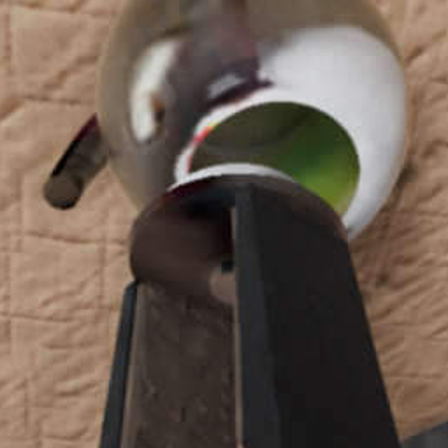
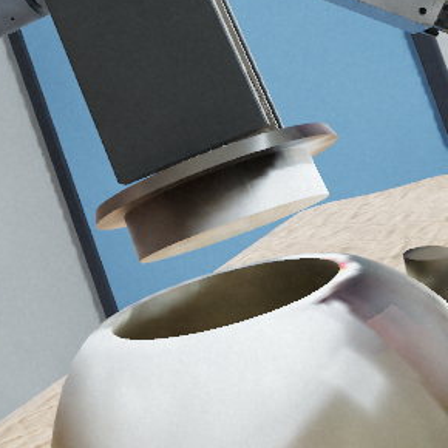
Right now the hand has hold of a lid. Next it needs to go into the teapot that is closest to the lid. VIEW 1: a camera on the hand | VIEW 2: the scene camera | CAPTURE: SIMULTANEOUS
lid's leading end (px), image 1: (236, 224)
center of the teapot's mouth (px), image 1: (274, 182)
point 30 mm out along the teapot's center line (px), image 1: (298, 262)
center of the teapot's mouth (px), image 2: (221, 296)
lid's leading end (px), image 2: (232, 230)
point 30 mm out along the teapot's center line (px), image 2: (163, 132)
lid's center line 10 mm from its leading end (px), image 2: (210, 179)
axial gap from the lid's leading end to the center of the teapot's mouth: 9.0 mm
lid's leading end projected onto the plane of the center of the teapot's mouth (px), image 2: (248, 277)
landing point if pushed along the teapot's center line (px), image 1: (233, 202)
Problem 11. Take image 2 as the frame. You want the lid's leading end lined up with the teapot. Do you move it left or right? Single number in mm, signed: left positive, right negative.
5.6
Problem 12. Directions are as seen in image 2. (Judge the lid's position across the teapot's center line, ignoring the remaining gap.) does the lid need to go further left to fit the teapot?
yes
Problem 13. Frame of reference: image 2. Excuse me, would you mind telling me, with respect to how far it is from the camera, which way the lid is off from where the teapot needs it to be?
Too far from the camera
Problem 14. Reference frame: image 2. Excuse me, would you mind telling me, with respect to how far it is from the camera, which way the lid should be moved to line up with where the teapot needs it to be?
Nearer the camera
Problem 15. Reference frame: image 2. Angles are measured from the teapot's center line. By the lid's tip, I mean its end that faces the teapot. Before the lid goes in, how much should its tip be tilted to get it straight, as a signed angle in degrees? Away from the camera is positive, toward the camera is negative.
+13°
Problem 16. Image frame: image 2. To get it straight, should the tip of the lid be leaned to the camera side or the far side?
Lean it 13° to the far side.
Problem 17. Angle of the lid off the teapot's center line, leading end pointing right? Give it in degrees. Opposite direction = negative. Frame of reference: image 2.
3
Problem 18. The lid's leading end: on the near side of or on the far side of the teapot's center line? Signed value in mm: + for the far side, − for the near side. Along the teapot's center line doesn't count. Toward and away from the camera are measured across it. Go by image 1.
2.8
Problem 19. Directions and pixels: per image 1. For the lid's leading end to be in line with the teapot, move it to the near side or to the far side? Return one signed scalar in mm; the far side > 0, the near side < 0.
-2.8
